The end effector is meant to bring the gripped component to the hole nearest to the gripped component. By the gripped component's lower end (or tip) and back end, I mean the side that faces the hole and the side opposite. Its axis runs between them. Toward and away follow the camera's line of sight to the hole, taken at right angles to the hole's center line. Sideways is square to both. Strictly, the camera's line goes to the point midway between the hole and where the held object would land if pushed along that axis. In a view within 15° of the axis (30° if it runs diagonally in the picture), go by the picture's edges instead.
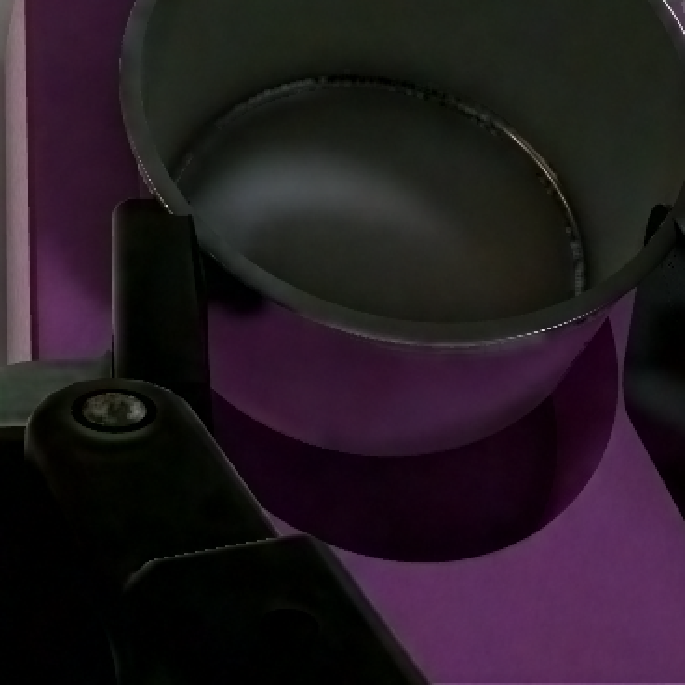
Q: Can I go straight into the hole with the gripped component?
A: No. Swing the gripped component's back end 7.6 degrees right, pivoting on its lower end. Shift the gripped component 6 mm right and 1 mm to the near side. Then slide it straight in.
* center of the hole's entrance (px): (392, 332)
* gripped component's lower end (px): (367, 257)
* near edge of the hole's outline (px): (280, 519)
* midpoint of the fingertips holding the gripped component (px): (404, 285)
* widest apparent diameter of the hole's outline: 482 px
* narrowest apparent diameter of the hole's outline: 404 px
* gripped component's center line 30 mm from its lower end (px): (415, 87)
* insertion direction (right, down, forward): [-0.18, 0.50, 0.85]
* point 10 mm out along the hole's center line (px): (419, 290)
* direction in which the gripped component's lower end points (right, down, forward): [-0.05, 0.55, 0.84]
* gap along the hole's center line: 8 mm
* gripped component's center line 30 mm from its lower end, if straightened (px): (457, 101)
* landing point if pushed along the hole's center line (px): (347, 292)
